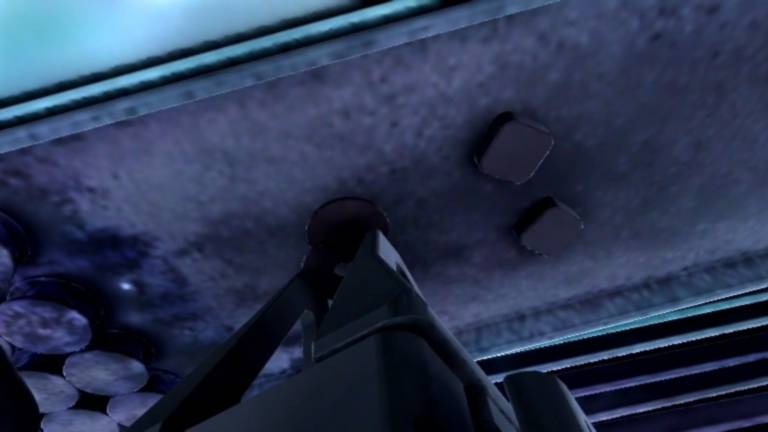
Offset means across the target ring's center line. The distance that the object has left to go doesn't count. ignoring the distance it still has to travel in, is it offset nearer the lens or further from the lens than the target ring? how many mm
further from the lens, 4.9 mm

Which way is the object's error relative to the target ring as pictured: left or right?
Left

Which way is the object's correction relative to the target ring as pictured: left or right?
Right

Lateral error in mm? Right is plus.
-2.2 mm
